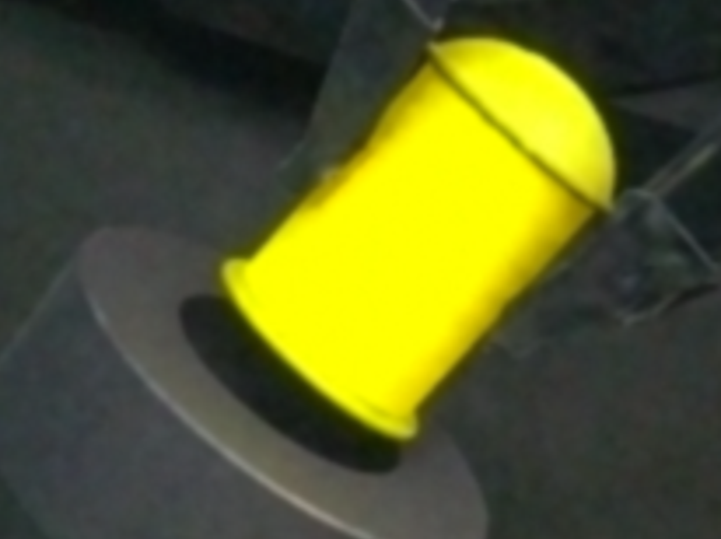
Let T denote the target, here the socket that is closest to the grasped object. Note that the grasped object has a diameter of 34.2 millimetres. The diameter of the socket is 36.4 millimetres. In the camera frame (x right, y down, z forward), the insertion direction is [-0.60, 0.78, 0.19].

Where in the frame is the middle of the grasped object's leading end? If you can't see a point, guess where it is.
(315, 352)
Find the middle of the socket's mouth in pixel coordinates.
(291, 382)
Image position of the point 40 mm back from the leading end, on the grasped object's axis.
(515, 131)
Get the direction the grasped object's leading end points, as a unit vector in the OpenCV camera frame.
[-0.67, 0.74, 0.09]
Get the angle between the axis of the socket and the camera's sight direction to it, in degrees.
70.8 deg
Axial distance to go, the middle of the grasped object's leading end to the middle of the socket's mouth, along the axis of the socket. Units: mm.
5.5 mm
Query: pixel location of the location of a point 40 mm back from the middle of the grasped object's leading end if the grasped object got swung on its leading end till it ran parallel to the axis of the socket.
(494, 119)
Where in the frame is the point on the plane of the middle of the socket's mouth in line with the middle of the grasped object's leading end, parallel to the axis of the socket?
(292, 383)
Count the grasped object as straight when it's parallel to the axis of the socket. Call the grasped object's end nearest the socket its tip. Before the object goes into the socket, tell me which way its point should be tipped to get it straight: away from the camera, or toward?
Away
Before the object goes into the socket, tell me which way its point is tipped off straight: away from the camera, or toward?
Toward
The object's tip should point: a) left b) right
b
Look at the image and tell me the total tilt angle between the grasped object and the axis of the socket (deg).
7.2 deg
